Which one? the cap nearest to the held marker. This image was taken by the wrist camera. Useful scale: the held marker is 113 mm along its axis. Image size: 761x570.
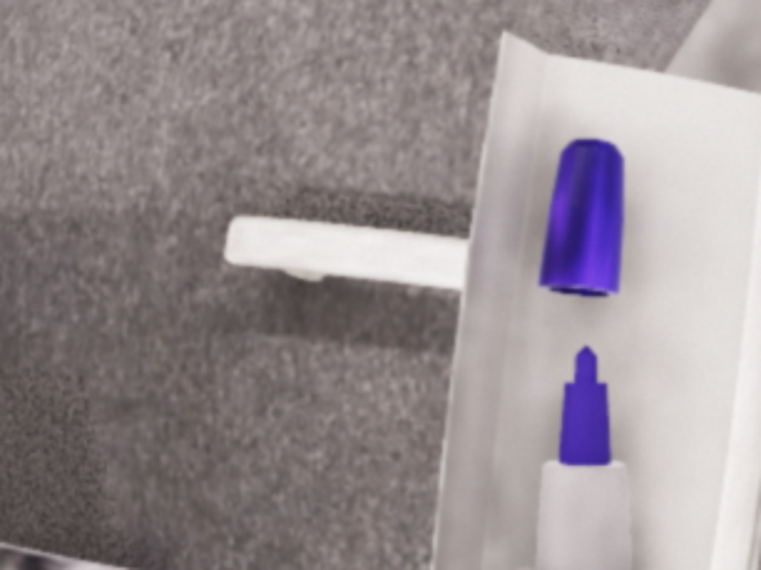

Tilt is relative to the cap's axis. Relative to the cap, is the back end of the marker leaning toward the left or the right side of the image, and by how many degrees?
Toward the right side, 4.8 degrees

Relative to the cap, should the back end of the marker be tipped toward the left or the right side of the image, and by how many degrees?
Toward the left side, 4.8 degrees

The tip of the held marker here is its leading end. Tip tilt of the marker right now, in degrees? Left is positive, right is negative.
+4.8°

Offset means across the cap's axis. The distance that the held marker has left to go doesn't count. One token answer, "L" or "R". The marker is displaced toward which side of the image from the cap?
R
